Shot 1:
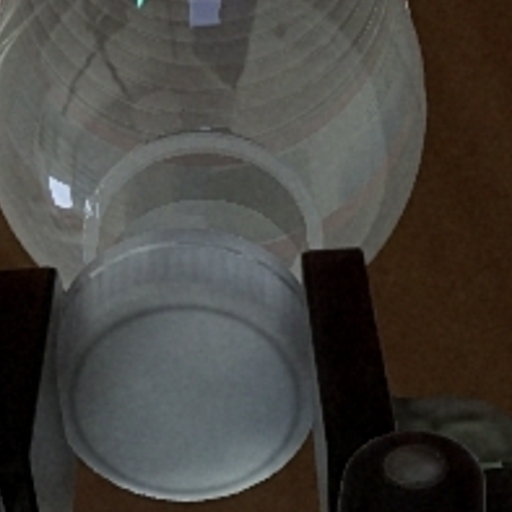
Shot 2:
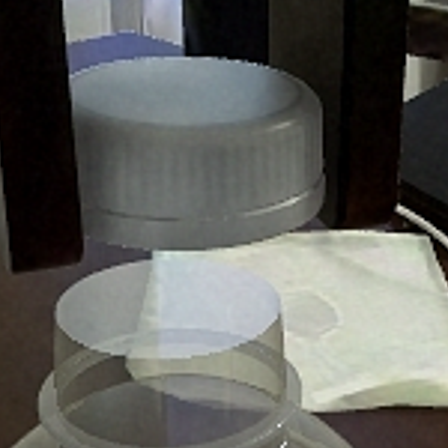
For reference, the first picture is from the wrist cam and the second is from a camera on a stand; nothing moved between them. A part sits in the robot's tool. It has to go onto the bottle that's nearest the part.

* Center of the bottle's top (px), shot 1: (203, 291)
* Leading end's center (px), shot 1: (186, 340)
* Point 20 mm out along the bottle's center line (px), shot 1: (203, 389)
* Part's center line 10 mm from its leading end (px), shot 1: (185, 393)
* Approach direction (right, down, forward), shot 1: [-0.02, -0.56, 0.83]
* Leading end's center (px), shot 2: (187, 196)
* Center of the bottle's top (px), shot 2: (170, 304)
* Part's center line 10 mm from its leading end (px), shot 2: (185, 106)
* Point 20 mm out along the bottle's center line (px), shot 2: (165, 134)
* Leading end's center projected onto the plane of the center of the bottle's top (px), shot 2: (190, 310)
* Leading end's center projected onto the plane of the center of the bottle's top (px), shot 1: (187, 276)
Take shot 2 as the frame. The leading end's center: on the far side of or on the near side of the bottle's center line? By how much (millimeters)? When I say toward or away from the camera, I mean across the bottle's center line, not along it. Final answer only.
Near side, 1.7 mm
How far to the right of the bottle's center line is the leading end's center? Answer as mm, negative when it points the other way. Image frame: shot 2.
2.1
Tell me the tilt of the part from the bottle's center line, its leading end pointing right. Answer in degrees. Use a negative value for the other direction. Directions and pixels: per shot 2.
-0.2
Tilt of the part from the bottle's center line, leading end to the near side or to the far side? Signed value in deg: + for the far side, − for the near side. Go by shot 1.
0.1
